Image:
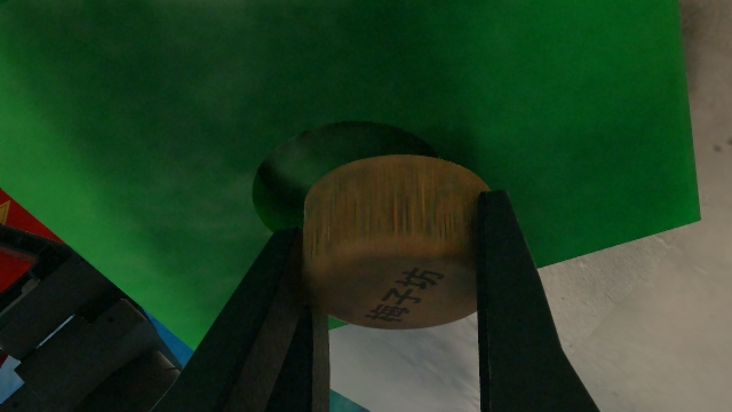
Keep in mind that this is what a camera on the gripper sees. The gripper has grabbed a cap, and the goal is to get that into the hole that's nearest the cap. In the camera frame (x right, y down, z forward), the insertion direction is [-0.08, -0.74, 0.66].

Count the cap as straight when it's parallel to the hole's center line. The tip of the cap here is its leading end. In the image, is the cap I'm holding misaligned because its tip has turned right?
Yes
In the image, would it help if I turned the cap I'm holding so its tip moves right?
No
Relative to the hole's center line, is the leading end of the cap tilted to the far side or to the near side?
near side
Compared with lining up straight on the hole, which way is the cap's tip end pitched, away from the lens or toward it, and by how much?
Toward the lens, 10°
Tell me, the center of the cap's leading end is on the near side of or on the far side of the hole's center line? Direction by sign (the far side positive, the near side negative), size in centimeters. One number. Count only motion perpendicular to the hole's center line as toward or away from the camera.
-0.11
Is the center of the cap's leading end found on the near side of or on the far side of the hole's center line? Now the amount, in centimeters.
0.11 cm to the near side
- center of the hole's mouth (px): (350, 194)
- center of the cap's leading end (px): (398, 208)
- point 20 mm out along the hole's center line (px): (359, 293)
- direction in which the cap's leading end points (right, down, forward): [0.00, -0.85, 0.52]
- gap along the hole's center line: 0.52 cm
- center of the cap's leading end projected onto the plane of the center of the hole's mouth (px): (395, 184)
